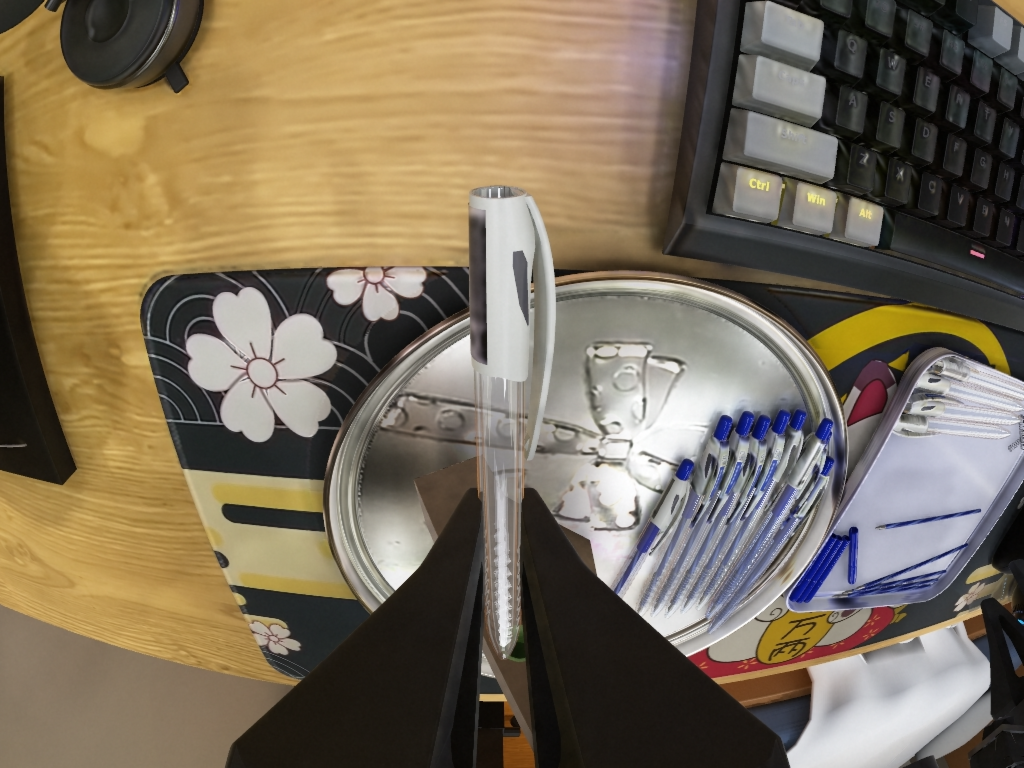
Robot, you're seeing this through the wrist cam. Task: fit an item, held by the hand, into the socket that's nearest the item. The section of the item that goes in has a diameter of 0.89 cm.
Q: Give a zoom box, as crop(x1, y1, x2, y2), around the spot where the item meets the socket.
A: crop(440, 550, 590, 700)
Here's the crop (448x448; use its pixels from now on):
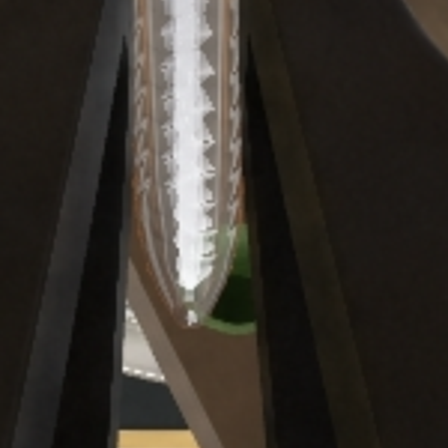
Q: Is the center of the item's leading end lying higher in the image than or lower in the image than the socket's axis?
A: lower
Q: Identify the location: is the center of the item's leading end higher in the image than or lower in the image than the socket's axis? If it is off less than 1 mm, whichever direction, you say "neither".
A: lower
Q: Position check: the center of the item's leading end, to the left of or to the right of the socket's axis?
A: left
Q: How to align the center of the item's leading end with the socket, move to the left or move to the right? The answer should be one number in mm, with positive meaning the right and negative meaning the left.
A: 4.7
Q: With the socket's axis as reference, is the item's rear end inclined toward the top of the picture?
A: yes
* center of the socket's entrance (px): x=237, y=278
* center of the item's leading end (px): x=190, y=313
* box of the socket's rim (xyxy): [187, 232, 287, 324]
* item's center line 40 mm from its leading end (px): x=187, y=94
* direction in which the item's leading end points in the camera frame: [-0.01, 0.83, 0.56]
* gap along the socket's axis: 4.3 mm
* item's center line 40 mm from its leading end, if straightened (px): x=182, y=188
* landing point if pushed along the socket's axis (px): x=191, y=323
